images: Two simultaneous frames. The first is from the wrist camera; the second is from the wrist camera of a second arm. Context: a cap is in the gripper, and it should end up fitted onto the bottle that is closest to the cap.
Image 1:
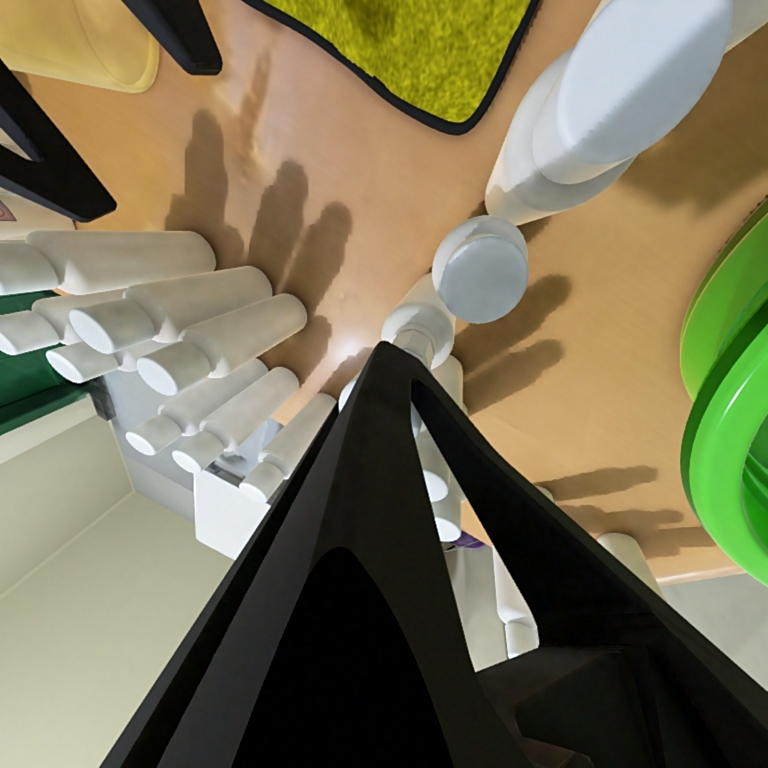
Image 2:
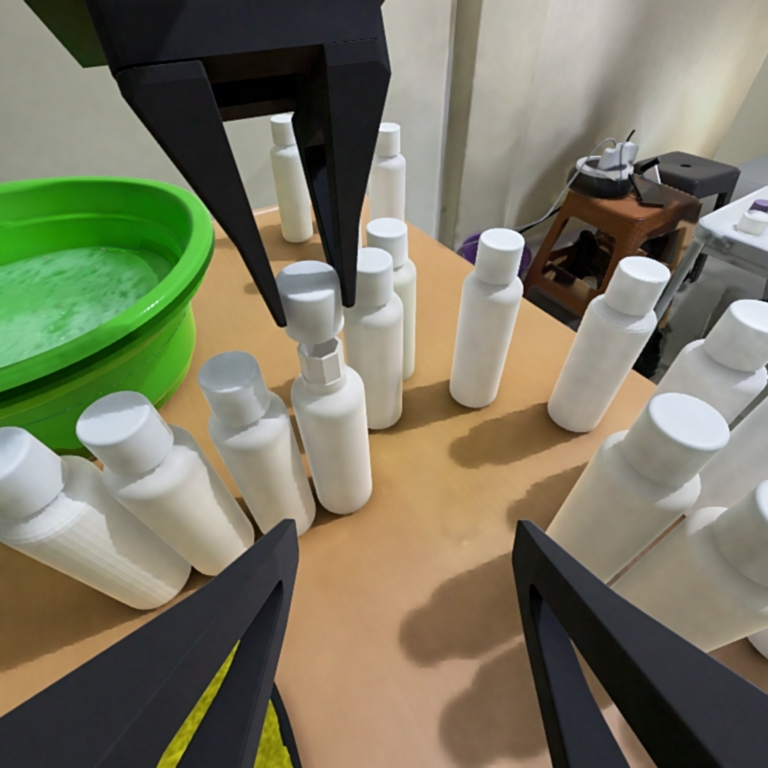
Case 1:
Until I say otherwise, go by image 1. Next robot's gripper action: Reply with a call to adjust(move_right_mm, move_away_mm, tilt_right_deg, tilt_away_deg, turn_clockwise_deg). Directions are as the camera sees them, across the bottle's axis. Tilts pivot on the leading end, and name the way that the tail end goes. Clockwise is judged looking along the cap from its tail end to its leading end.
adjust(-0.1, 0.6, 5, 3, 0)
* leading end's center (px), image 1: (399, 381)
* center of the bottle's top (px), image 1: (404, 366)
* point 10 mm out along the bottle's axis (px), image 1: (399, 379)
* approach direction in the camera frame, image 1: [0.26, -0.52, 0.81]
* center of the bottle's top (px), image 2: (319, 345)
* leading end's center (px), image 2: (314, 323)
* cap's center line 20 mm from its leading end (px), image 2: (307, 284)
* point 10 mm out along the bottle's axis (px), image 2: (316, 327)
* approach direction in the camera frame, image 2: [0.02, 0.69, 0.73]
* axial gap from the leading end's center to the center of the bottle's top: 12.5 mm
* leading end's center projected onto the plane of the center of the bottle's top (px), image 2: (318, 345)
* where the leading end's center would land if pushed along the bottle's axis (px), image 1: (405, 365)
